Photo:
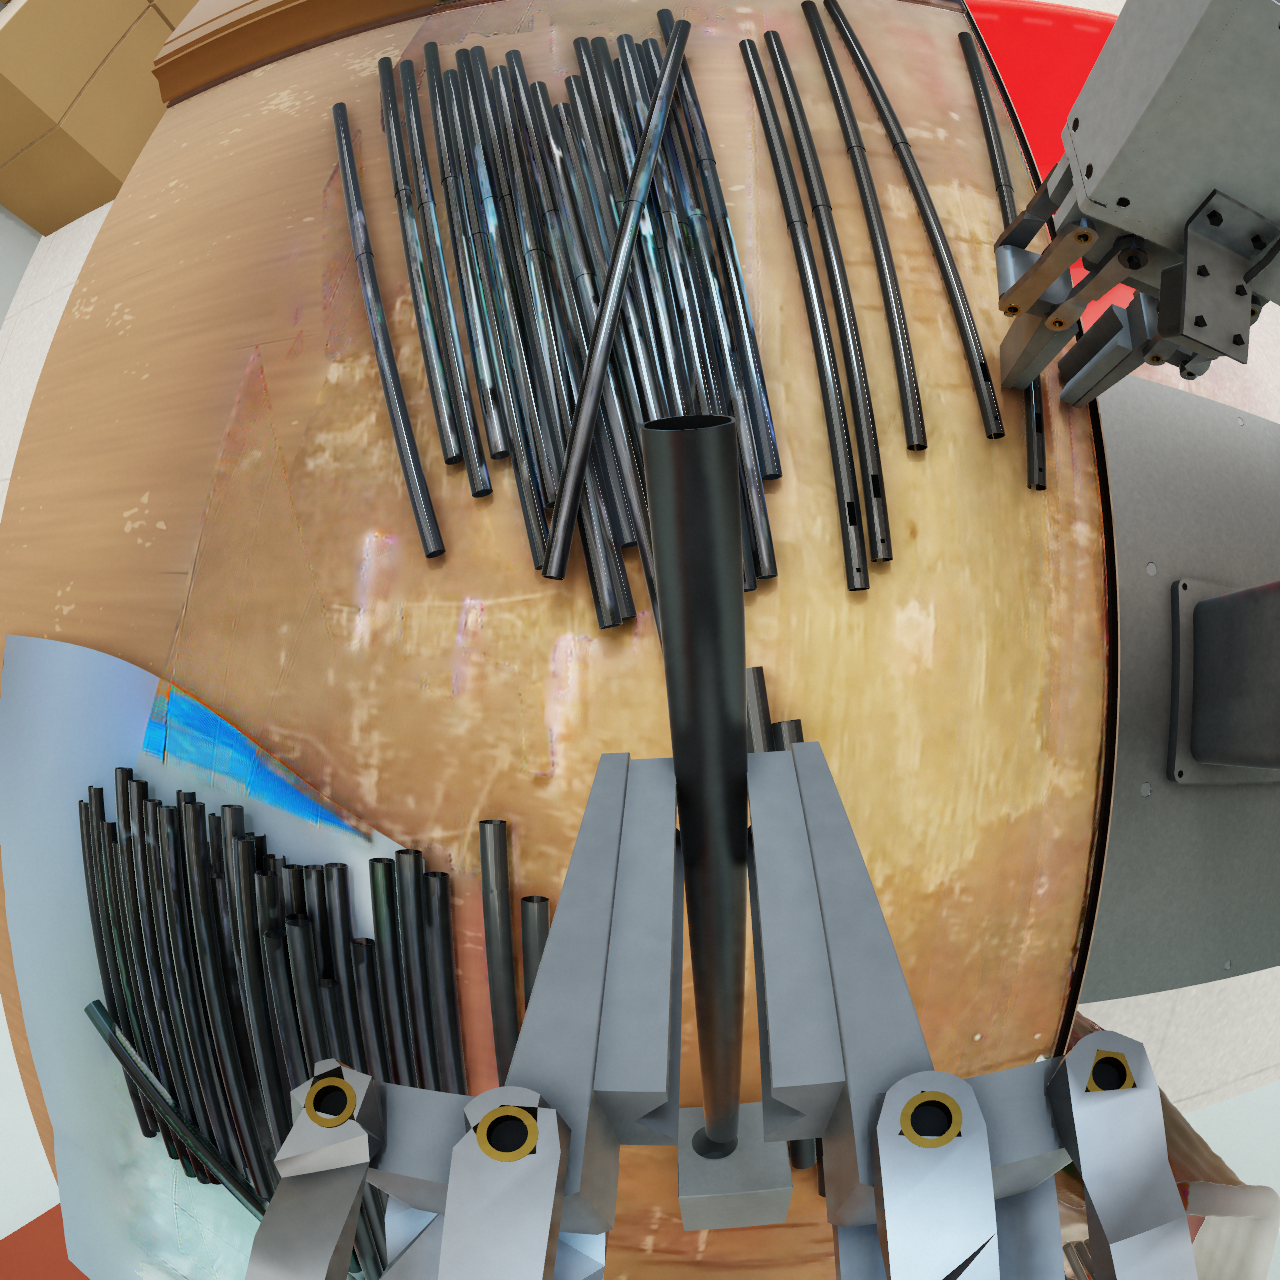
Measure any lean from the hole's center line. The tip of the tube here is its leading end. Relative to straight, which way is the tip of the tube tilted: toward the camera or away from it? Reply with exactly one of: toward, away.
away

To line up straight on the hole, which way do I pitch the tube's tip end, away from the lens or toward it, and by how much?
Toward the lens, 9°

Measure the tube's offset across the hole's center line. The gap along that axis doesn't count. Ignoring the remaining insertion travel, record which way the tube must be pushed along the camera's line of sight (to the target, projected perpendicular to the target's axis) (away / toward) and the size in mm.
Away, 3.9 mm

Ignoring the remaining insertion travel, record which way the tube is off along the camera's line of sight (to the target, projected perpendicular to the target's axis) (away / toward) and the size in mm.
Toward, 3.9 mm

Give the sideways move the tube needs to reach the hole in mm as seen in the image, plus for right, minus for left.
-2.7 mm

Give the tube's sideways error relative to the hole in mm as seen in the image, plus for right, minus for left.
+2.7 mm

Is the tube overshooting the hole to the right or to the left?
right
